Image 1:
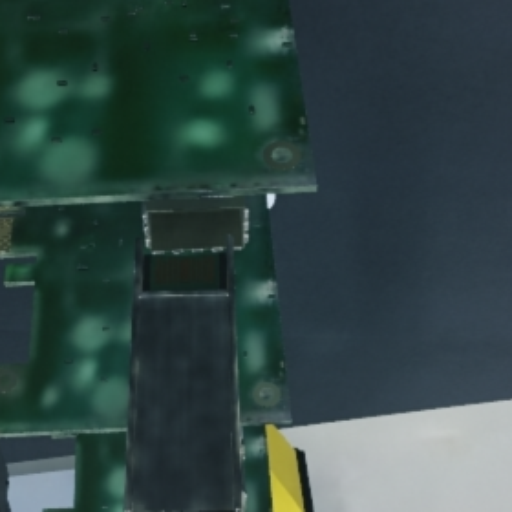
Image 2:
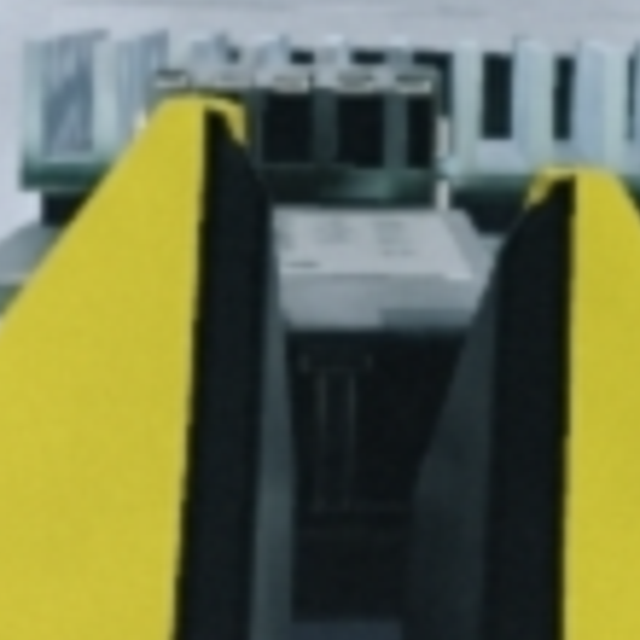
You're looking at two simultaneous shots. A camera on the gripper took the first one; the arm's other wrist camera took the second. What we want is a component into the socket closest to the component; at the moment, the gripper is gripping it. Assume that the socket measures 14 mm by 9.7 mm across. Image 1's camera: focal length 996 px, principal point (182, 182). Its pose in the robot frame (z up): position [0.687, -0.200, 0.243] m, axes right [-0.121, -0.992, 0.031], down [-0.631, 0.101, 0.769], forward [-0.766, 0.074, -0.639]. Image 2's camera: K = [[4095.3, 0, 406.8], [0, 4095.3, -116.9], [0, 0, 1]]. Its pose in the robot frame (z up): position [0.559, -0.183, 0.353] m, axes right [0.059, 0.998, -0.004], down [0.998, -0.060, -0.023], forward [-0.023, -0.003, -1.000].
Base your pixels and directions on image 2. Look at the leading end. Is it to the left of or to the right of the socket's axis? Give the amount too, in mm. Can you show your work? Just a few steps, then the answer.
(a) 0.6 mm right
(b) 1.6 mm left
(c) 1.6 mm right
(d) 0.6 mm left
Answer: Leading end at (319, 296), socket at (290, 191)
Gap along the axis ≈ 6.8 mm
Pushed straight in, it lands at (322, 285)
Its miss has a component of 32.6 px to the right
Scale that way ≈ 20.52 px/mm
Offset = 32.6 / 20.52 = 1.6 mm
Final answer: c
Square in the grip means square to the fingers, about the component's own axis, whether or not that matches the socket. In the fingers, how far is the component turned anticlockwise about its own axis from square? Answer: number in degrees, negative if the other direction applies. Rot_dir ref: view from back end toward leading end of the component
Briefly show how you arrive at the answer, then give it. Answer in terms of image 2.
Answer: Across its leading end, its midline runs from (173, 294) to (464, 298)
Square in the fingers, that would run from (174, 282) to (463, 309)
So it's rolled about 5° anticlockwise
Final answer: +5
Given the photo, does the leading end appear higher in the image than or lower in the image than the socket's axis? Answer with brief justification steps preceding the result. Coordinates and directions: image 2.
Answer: Leading end at (319, 296), socket at (290, 191)
Gap along the axis ≈ 6.8 mm
Pushed straight in, it lands at (322, 285)
Its miss has a component of 94.2 px toward the bottom of the picture
Scale that way ≈ 20.55 px/mm
Offset = 94.2 / 20.55 = 4.6 mm
Final answer: lower
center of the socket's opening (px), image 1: (196, 229)
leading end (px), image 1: (185, 249)
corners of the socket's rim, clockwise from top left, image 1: (147, 212), (243, 207), (243, 246), (151, 251)
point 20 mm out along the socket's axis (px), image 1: (202, 347)
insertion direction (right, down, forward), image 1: [-0.03, -0.77, 0.64]
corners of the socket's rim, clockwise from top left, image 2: (148, 88), (436, 94), (431, 294), (143, 288)
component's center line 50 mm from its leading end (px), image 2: (332, 428)
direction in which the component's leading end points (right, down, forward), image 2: [-0.03, 0.01, 1.00]
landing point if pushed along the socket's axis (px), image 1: (183, 211)
